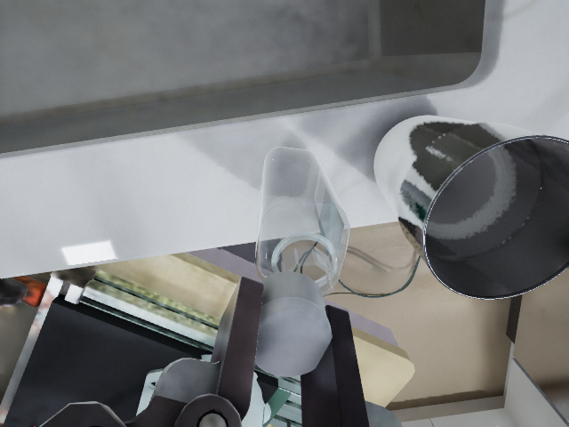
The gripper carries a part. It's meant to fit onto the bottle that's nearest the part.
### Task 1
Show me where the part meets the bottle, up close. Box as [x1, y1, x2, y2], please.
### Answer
[200, 190, 380, 370]
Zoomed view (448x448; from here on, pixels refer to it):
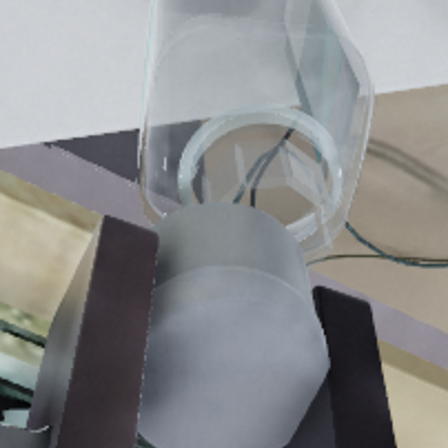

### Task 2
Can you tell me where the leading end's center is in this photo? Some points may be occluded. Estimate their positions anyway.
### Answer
(216, 278)

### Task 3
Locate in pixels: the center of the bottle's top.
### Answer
(270, 233)

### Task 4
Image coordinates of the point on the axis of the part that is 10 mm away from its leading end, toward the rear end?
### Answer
(220, 331)

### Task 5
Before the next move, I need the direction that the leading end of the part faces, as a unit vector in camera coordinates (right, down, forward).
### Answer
[-0.05, -0.38, 0.92]

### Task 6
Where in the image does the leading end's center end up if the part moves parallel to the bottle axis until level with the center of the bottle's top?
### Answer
(214, 249)

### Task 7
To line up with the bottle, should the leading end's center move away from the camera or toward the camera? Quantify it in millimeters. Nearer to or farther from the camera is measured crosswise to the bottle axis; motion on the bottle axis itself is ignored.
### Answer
1 mm toward

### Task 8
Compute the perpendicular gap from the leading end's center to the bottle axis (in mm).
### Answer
8
